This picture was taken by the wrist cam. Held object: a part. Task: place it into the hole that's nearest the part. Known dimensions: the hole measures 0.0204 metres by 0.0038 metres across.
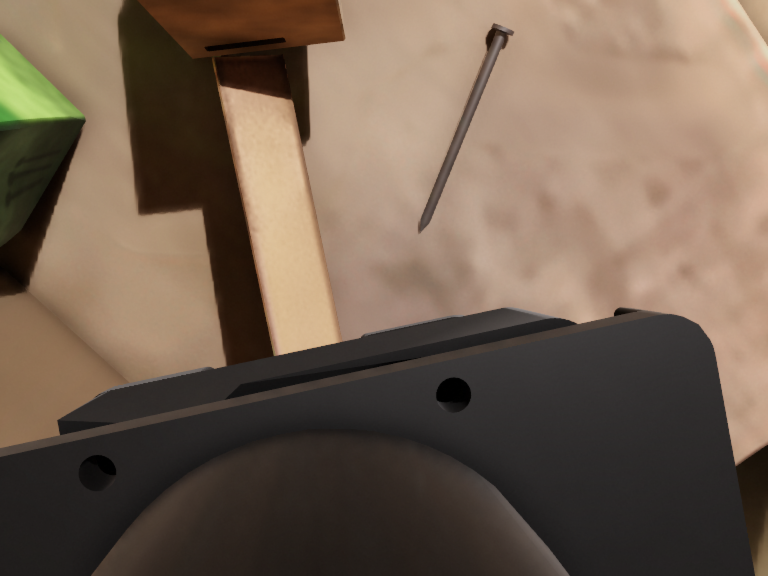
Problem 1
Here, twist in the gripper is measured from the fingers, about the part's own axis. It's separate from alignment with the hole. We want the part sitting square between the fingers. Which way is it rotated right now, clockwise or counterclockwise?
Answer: Right now it's rotated clockwise, by 24°.
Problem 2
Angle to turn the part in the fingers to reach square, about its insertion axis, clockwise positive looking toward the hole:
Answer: -24°
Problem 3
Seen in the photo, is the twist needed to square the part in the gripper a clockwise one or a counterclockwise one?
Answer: It's a counterclockwise twist.
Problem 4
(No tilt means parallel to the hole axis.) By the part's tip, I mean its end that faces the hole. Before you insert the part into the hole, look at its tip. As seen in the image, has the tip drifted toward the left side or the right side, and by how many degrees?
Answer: The left side, 5 degrees
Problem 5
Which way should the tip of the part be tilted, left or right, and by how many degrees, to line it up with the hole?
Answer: Right, 5 degrees
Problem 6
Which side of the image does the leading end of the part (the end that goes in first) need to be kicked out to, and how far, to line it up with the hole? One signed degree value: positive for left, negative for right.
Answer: -5°
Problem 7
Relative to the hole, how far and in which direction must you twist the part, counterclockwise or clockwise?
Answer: Twist it 29° counterclockwise.
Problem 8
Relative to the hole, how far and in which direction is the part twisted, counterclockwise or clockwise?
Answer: It's twisted 29° clockwise.
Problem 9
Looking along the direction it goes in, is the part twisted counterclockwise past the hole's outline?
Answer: No.
